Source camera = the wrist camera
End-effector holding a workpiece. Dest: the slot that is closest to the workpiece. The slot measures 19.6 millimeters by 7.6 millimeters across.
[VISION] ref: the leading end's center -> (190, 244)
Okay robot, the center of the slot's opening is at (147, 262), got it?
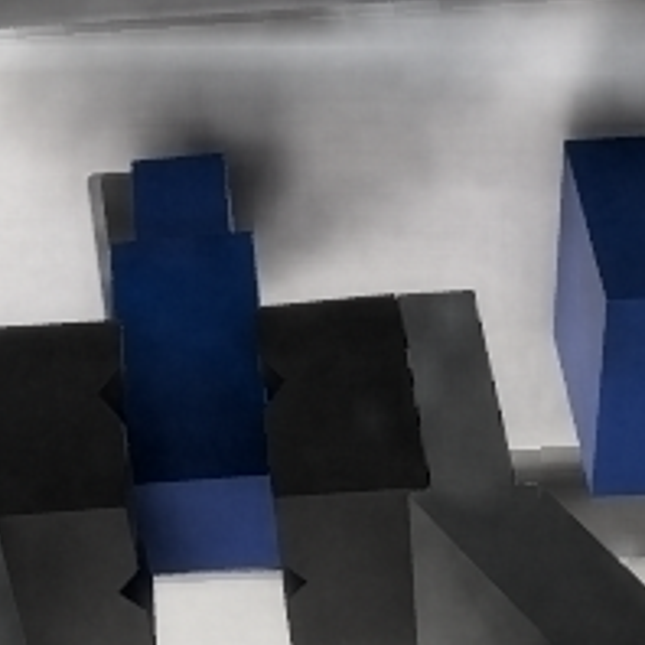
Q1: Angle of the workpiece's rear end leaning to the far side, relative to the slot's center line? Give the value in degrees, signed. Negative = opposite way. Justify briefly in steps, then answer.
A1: Leading end at (190, 244)
20 mm back along its center line: (204, 461)
If it were straight, that would be at (201, 460)
The difference has a component of 1.3 px to the far side
At about 9.45 px/mm, that's 1.3 / 9.45 = 0.1 mm
Its rear end leans asin(0.1 / 20) = 0° that way
=> 0
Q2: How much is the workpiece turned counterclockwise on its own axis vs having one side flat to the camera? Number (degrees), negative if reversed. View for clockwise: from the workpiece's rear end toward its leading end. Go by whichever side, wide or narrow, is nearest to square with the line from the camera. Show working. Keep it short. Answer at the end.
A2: Across its leading end, its midline runs from (145, 248) to (235, 240)
Square to the camera, that would run from (145, 246) to (235, 242)
So it's rolled about 3° counterclockwise
=> +3
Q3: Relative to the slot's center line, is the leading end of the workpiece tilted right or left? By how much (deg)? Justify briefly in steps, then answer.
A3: Leading end at (190, 244)
20 mm back along its center line: (204, 461)
If it were straight, that would be at (201, 460)
The difference has a component of 2.7 px right
At about 14.9 px/mm, that's 2.7 / 14.9 = 0.2 mm
Its rear end leans asin(0.2 / 20) = 1° that way, so its leading end points left
=> left, 1°
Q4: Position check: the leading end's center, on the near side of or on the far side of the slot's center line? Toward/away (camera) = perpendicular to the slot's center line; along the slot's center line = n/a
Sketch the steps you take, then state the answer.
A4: Leading end at (190, 244), slot at (147, 262)
Gap along the axis ≈ 2.7 mm
Pushed straight in, it lands at (188, 218)
Its miss has a component of 42.8 px to the near side
Scale that way ≈ 9.12 px/mm
Offset = 42.8 / 9.12 = 4.7 mm
=> near side
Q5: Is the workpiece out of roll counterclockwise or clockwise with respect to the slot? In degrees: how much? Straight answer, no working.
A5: counterclockwise, 2°
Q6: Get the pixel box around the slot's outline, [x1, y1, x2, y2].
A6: [86, 169, 204, 349]
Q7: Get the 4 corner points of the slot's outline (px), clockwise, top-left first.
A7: (86, 175), (187, 169), (204, 344), (110, 349)
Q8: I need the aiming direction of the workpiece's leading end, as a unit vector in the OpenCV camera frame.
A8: [0.04, -0.61, 0.79]
